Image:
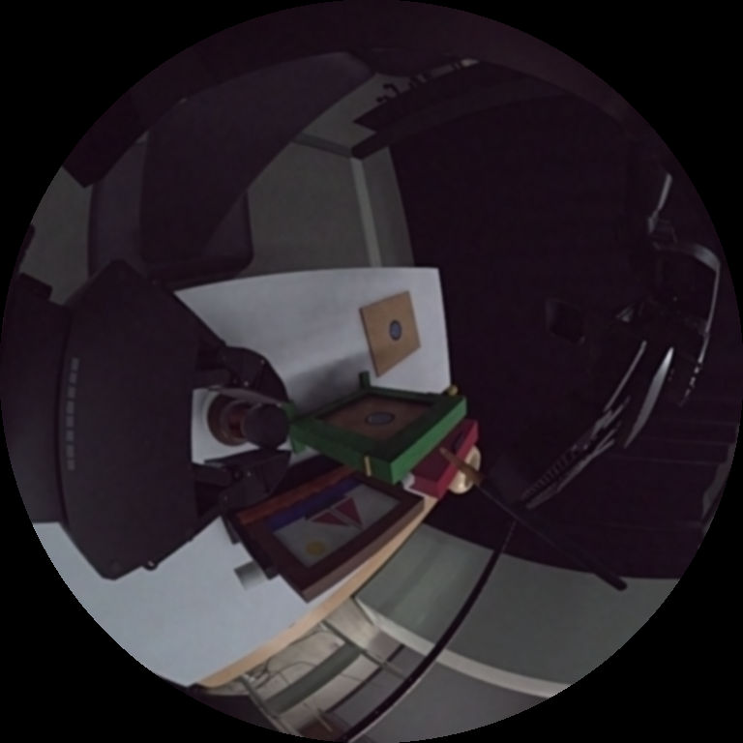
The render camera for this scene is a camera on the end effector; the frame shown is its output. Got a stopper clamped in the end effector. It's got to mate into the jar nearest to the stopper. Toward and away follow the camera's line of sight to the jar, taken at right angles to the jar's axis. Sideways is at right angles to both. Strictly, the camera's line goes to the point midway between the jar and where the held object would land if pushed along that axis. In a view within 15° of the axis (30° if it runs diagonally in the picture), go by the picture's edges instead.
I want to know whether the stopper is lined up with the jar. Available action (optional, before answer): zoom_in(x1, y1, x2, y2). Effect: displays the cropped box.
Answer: zoom_in(190, 380, 290, 480)
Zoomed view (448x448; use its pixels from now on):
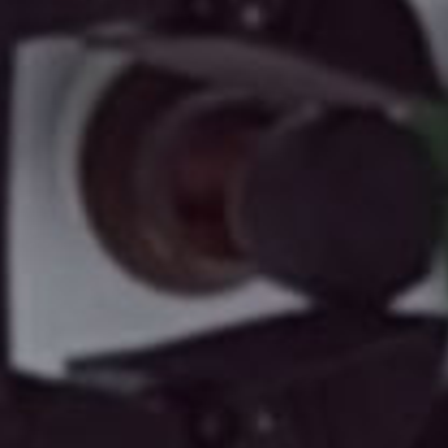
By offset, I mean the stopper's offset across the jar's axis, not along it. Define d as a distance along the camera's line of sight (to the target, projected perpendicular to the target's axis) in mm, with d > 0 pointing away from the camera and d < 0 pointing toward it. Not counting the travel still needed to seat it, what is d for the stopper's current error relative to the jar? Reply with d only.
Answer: 2
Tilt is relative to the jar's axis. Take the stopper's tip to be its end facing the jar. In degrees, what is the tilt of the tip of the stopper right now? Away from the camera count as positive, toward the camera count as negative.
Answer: -8°
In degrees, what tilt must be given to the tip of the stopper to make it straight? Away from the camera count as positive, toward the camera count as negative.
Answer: +8°
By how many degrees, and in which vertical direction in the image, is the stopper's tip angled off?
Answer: 20° down
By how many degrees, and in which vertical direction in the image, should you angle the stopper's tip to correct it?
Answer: 20° up
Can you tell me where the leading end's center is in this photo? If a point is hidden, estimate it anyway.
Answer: [269, 206]
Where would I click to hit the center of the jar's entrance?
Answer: [236, 194]
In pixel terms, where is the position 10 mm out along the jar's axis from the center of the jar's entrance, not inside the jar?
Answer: [256, 208]
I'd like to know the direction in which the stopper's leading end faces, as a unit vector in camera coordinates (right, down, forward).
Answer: [-0.91, 0.13, 0.40]
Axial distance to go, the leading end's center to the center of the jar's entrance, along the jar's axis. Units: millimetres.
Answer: 10 mm
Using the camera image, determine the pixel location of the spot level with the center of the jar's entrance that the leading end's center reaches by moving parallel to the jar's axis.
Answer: [248, 192]
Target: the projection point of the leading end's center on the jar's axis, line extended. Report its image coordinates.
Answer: [256, 208]
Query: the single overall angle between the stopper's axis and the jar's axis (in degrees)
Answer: 21 degrees
